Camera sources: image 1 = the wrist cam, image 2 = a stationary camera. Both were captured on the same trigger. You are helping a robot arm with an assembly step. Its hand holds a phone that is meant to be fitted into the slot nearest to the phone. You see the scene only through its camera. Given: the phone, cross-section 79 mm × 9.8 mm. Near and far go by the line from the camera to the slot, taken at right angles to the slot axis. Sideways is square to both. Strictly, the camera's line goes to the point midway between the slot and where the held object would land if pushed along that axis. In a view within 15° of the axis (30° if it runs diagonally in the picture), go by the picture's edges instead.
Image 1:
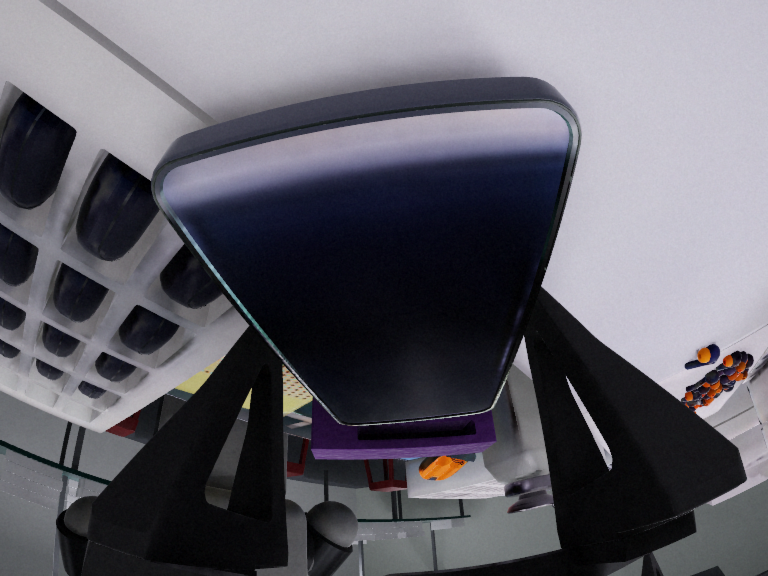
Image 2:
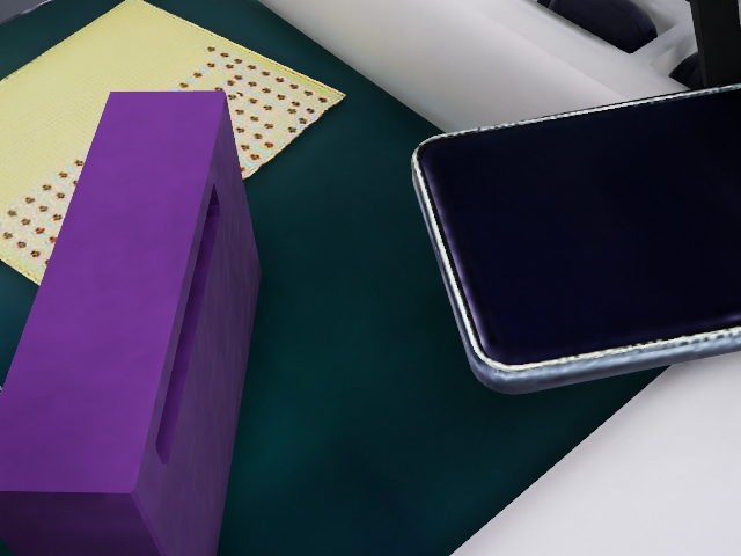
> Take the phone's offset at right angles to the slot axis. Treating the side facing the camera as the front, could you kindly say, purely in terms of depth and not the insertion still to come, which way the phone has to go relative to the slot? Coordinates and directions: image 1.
Toward the back

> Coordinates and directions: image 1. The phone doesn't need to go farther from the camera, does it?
Yes, it does.

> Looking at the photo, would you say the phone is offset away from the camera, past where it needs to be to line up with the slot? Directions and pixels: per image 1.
No

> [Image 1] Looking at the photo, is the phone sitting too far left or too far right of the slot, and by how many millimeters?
Too far left, 5.9 mm

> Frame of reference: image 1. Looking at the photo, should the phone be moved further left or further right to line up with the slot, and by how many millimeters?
Further right, 5.9 mm

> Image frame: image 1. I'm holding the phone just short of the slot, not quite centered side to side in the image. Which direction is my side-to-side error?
Leftward.

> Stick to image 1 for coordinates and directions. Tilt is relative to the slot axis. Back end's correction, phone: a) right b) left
a

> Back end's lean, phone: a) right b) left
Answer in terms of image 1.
b

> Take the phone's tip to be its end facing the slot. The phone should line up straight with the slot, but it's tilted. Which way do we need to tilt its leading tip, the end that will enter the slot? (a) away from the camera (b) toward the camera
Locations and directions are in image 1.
b

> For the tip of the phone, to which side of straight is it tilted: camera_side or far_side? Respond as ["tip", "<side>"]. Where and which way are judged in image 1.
["tip", "far_side"]

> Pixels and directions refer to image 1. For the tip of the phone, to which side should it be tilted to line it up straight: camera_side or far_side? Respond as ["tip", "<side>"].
["tip", "camera_side"]
